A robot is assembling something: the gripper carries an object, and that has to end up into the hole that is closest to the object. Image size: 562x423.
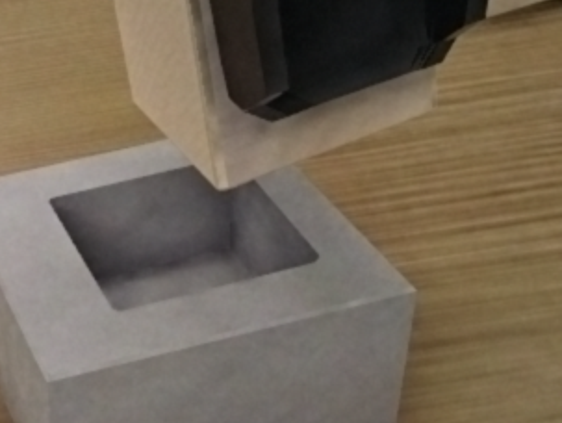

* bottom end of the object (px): [277, 105]
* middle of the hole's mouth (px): [178, 227]
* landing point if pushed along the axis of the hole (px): [268, 247]
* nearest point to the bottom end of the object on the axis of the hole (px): [179, 89]

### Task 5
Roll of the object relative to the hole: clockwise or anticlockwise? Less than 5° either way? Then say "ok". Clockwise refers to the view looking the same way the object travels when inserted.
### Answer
ok

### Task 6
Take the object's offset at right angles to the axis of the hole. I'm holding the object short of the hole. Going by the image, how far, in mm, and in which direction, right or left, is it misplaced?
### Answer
13.0 mm, right

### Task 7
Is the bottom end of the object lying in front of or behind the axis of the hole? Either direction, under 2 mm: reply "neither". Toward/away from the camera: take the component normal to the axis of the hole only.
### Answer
in front

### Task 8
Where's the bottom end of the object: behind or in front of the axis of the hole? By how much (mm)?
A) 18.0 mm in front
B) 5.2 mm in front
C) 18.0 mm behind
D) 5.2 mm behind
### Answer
B

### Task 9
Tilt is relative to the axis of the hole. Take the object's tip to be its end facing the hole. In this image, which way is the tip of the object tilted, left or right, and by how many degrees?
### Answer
Right, 9 degrees

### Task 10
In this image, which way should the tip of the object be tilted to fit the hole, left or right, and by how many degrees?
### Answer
Left, 9 degrees

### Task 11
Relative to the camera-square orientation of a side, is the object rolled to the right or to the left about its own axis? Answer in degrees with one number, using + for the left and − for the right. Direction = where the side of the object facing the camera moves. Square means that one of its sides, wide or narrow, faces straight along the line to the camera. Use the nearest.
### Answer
-23
